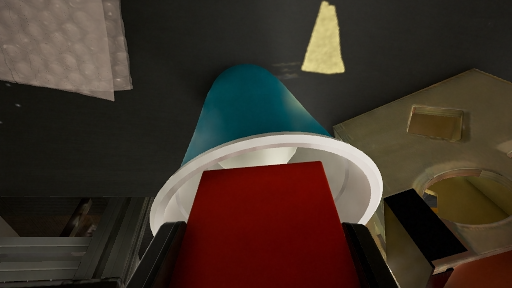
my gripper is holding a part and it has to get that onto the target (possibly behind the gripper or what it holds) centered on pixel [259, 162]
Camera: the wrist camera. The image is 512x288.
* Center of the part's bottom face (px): (267, 201)
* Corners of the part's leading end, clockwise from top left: (202, 169), (321, 159), (317, 226), (228, 231)
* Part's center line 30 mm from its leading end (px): (268, 280)
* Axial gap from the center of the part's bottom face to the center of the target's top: 36.7 mm
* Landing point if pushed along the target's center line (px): (255, 146)
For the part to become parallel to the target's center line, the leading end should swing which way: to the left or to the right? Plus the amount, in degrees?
Left, 9°
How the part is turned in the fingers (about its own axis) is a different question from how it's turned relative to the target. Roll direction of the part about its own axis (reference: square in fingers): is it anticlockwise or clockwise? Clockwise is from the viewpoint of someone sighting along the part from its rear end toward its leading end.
Anticlockwise
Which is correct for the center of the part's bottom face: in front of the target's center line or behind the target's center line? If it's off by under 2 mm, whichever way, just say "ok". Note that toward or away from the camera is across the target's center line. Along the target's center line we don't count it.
In front
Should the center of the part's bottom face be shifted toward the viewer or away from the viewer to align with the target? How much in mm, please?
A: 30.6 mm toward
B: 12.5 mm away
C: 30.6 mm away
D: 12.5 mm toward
B
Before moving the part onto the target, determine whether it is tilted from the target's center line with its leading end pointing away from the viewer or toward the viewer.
Away
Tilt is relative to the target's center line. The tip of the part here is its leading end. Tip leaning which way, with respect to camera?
Away from the camera.
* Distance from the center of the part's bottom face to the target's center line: 12.5 mm
